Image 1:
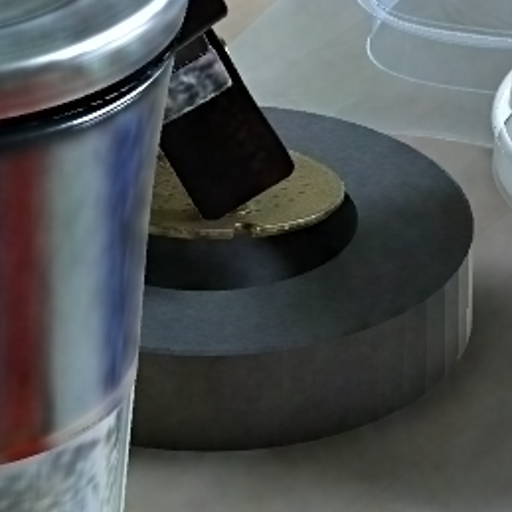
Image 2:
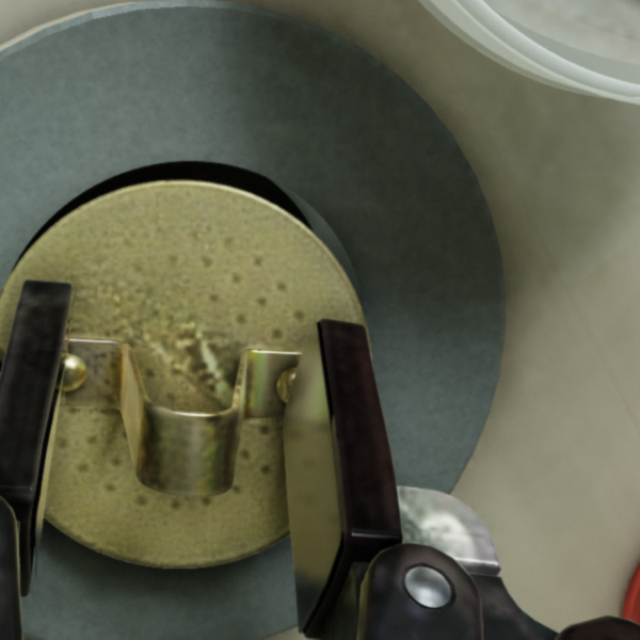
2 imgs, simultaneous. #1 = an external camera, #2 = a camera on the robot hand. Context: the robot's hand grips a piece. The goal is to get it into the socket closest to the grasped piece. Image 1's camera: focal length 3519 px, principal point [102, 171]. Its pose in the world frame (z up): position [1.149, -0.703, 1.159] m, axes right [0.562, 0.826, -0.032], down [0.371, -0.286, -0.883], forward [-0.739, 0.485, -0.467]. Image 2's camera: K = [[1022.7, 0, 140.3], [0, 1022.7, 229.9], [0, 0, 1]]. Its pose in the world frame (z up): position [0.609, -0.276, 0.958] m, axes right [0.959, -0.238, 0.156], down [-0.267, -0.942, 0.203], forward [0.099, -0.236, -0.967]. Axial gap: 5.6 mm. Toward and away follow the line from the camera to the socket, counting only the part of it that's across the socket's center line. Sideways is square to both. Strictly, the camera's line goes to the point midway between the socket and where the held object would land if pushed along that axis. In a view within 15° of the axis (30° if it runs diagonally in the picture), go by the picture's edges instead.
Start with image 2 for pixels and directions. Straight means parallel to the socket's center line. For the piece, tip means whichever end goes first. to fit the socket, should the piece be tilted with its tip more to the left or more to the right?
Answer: left

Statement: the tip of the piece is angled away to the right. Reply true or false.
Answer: true

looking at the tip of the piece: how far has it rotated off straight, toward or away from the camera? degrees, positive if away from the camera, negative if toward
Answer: +9°

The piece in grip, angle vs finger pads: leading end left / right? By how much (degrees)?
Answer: 0°

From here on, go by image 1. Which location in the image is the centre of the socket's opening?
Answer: [212, 219]

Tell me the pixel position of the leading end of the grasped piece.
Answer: [201, 193]

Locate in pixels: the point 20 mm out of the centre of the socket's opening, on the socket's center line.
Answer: [211, 133]

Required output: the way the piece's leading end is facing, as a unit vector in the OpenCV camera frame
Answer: [-0.04, 0.94, 0.33]

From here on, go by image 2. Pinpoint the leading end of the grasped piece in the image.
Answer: [178, 374]

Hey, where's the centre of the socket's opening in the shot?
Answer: [185, 352]

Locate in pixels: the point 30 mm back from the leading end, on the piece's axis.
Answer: [196, 431]

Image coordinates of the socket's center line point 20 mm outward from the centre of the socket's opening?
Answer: [213, 398]

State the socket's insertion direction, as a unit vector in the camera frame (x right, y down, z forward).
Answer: [-0.16, -0.20, 0.97]

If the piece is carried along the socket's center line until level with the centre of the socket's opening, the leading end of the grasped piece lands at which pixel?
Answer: [171, 362]

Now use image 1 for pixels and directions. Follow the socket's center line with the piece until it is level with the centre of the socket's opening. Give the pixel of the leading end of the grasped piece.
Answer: [202, 216]
